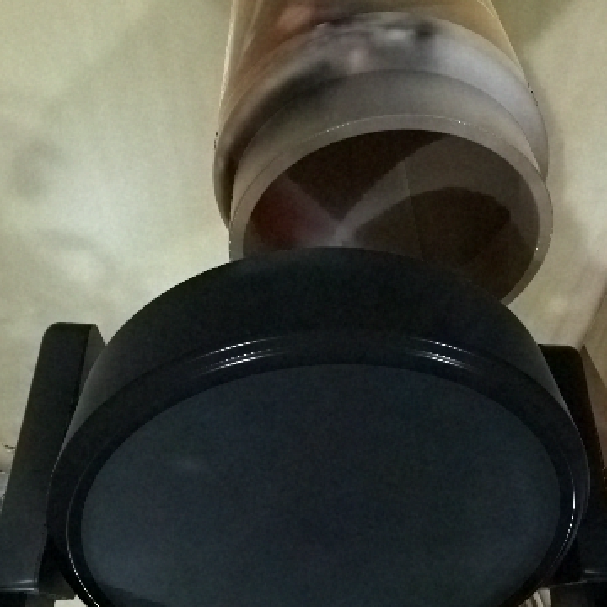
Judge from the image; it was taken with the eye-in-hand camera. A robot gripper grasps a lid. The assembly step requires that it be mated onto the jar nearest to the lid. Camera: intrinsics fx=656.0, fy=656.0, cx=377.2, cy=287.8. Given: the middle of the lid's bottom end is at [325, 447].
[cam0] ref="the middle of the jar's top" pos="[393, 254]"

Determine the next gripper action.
Tilt the lid's tail end 14 degrees away from the camera, pivoting on its leading end. Shift the lid 15.4 mm right and 1.4 mm away from the camera. Then slide it straight on.
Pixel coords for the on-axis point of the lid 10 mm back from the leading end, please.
[327, 498]
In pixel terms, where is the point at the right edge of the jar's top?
[553, 239]
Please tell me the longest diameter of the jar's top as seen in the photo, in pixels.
328
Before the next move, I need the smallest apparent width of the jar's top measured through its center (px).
233
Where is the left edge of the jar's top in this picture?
[230, 270]
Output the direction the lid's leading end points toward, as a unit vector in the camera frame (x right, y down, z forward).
[-0.10, -0.55, 0.83]
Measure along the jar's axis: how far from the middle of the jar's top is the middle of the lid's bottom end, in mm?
42.8 mm
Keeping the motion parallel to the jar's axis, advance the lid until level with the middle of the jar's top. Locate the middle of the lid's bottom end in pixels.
[317, 257]
